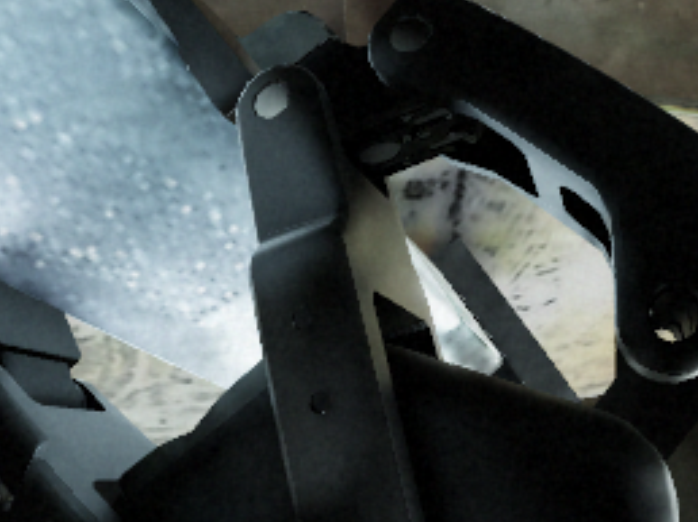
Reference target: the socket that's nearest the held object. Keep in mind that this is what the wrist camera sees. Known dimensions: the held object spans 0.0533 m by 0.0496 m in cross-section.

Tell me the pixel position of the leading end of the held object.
(407, 356)

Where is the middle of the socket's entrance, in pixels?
(431, 378)

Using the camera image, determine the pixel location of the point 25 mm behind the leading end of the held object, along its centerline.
(374, 332)

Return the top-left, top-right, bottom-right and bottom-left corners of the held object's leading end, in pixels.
(322, 350), (432, 262), (505, 362), (379, 456)

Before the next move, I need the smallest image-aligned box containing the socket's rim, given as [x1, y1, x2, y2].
[344, 289, 527, 473]

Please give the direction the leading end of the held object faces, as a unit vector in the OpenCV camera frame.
[0.50, 0.39, 0.77]

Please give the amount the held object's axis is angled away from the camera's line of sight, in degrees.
32

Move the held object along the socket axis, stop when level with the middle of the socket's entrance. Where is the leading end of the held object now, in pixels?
(430, 377)

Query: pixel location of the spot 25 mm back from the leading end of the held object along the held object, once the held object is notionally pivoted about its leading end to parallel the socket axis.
(382, 332)

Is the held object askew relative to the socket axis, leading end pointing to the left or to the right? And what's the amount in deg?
6° right

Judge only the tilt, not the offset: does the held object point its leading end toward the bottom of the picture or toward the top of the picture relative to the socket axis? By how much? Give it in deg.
1° down

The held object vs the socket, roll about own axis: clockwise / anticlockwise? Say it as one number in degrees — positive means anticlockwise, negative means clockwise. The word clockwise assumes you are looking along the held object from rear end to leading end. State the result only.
1

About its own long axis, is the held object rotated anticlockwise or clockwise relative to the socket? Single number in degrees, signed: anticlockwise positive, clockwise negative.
1

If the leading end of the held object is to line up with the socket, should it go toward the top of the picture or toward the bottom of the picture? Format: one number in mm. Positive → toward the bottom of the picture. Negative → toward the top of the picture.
1
